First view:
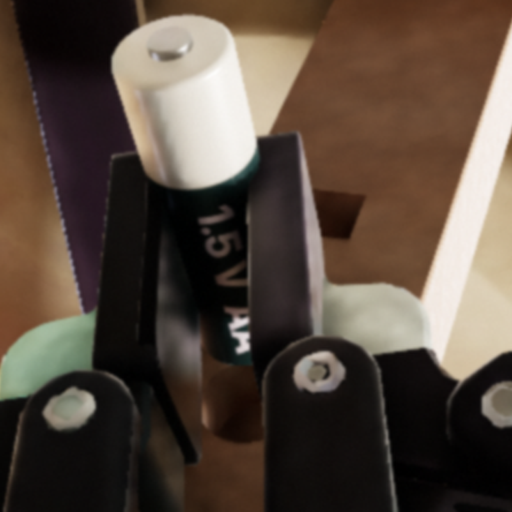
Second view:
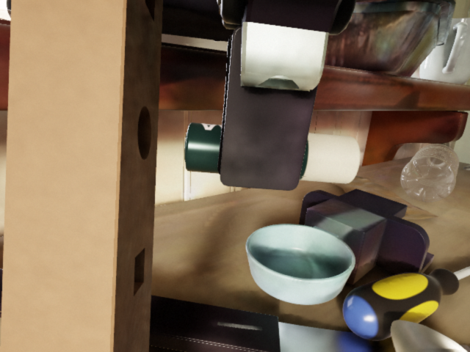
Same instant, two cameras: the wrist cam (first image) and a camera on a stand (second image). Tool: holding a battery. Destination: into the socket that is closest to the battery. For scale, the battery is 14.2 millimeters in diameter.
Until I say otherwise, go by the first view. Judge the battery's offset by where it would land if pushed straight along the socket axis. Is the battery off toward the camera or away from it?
away
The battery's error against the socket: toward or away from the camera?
Away
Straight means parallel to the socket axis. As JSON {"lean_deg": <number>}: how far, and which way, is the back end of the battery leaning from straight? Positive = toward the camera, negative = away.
{"lean_deg": -2}
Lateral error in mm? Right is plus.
2.9 mm
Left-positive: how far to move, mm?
2.9 mm
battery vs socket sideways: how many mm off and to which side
2.9 mm, right
